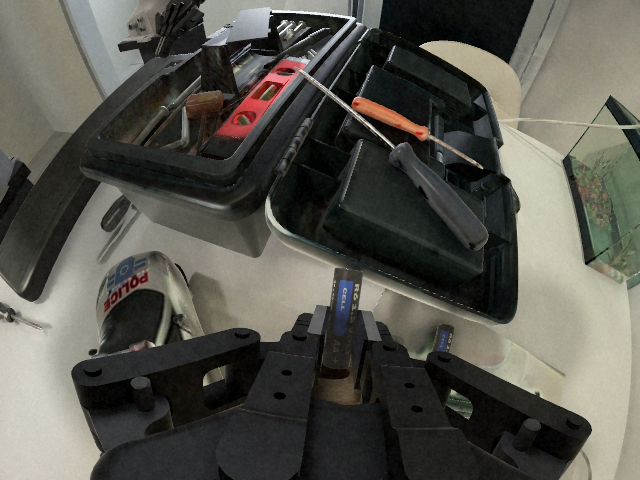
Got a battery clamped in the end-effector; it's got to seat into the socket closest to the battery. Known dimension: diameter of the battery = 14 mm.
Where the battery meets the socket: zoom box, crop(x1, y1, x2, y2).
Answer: crop(270, 260, 430, 420)
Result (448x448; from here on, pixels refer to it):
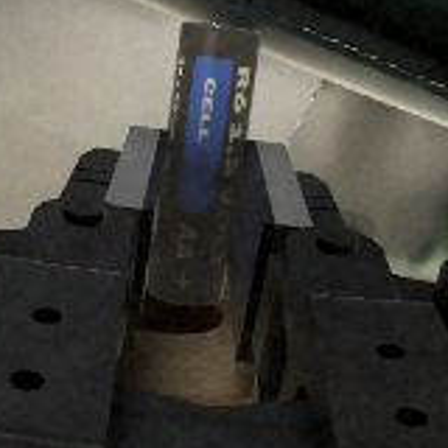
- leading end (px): x=182, y=297
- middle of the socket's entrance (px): x=167, y=311
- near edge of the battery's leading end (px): x=181, y=311
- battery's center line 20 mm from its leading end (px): x=198, y=191
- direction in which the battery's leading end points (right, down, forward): [-0.13, 0.99, -0.09]
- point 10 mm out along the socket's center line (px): x=174, y=259
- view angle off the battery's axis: 70°
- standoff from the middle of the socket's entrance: 2.1 mm
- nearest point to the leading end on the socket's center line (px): x=169, y=301
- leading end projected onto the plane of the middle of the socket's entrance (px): x=181, y=307

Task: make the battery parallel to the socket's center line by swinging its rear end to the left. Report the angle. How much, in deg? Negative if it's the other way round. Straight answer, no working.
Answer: 1

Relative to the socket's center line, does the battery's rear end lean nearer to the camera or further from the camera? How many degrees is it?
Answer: 1° further
